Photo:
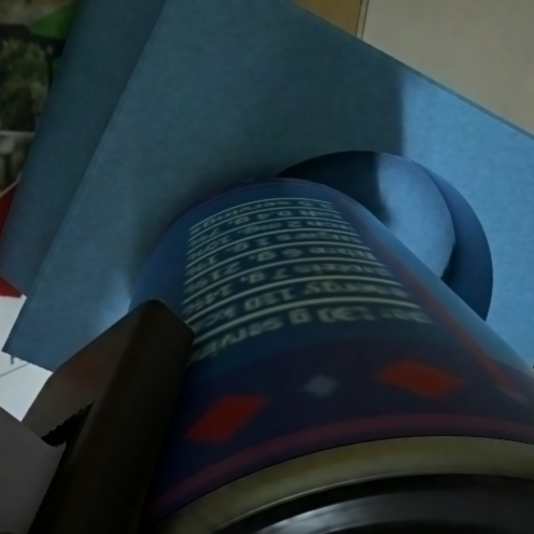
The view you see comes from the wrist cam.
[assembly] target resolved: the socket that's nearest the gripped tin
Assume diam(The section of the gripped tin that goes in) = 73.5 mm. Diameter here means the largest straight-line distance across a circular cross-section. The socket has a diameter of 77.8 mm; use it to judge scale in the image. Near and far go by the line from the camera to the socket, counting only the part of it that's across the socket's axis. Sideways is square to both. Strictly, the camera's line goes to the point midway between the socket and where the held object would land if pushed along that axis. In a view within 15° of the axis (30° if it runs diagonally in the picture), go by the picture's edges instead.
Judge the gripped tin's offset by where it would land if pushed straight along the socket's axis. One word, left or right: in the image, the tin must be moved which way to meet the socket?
right
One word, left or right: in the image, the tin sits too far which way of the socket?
left
